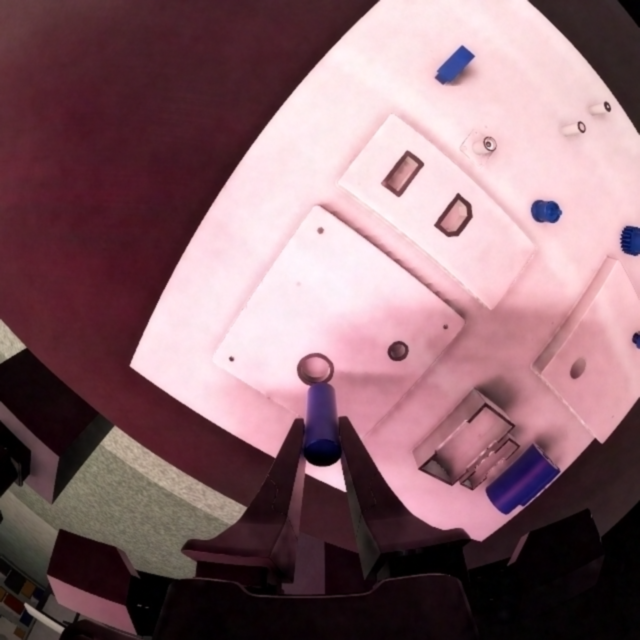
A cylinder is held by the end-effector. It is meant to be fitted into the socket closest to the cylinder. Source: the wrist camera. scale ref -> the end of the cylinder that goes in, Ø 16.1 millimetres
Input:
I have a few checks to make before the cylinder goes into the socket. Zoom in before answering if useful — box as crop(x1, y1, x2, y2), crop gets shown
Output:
crop(230, 310, 380, 460)
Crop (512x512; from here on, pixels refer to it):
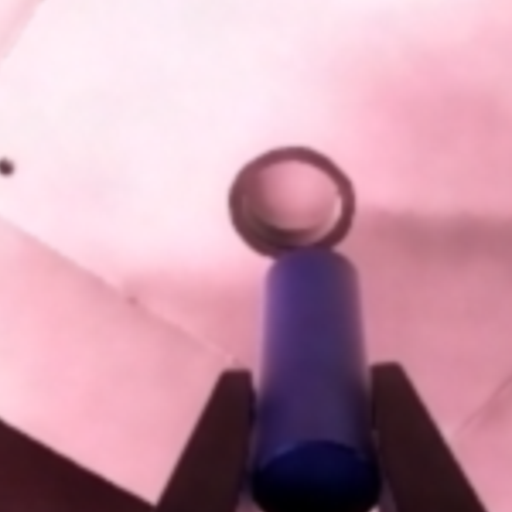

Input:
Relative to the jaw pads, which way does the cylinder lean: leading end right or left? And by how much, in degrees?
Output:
right, 0.7°

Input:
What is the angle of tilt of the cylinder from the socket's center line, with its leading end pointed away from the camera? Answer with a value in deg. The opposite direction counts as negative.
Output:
0.8

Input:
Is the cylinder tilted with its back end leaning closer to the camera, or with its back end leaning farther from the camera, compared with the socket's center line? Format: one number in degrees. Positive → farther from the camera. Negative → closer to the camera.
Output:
-0.8

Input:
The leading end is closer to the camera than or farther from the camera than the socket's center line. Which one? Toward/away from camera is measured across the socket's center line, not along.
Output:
farther

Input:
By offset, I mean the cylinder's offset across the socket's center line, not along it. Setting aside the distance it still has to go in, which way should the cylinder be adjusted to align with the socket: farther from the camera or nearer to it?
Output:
Nearer

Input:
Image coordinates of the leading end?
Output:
[312, 288]

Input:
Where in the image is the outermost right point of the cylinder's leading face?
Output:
[362, 288]

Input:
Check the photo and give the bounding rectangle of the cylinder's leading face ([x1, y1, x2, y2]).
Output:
[262, 244, 362, 329]

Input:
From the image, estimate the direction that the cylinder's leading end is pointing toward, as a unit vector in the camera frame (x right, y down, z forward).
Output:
[0.00, -0.30, 0.95]

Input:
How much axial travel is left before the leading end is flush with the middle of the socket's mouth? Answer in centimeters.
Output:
1.68 cm

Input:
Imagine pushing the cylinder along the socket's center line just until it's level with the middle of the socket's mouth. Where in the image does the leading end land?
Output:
[312, 238]
